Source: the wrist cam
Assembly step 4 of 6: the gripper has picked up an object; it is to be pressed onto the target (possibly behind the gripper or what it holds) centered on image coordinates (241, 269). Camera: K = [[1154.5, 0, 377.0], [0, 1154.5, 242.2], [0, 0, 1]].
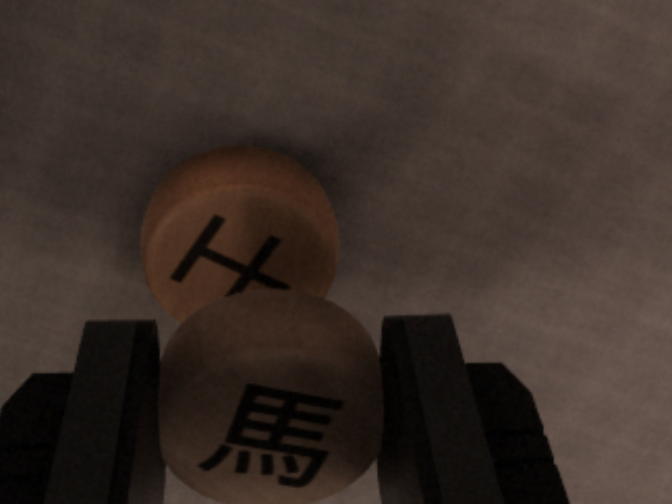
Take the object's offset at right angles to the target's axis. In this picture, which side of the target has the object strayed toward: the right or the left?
It has strayed toward the right.
